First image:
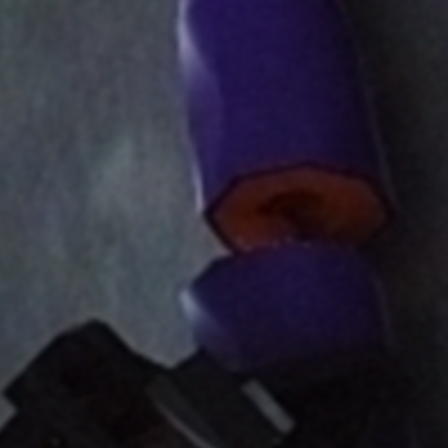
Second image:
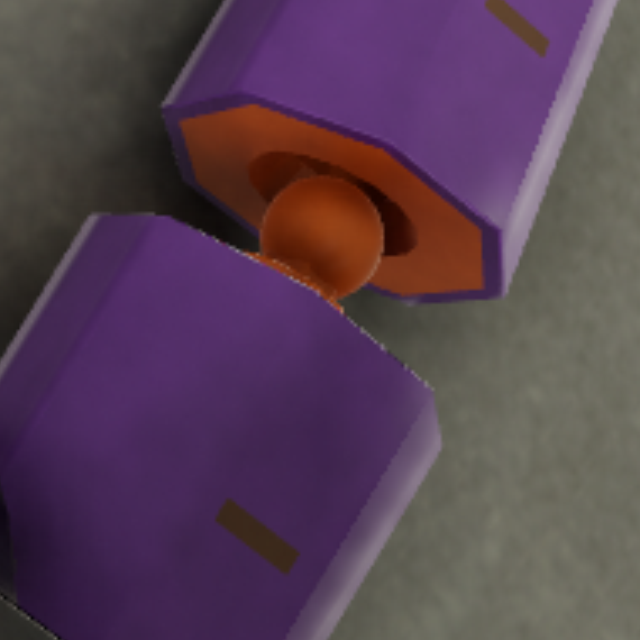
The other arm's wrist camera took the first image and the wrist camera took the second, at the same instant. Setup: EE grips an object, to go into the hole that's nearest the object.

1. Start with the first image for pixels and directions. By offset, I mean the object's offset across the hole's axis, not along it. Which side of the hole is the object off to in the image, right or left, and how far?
Left, 7 mm
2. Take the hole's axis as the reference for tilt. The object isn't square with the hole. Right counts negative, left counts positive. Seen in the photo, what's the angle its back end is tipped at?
-3°
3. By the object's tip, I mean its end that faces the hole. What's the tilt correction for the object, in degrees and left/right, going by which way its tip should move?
3° right
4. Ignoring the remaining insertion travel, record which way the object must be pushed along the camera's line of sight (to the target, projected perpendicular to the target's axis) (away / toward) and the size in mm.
Away, 1 mm
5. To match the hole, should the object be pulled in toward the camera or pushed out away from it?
Pushed out
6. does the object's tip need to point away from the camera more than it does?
yes
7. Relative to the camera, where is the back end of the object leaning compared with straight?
Away from the camera
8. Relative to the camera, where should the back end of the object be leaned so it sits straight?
Toward the camera
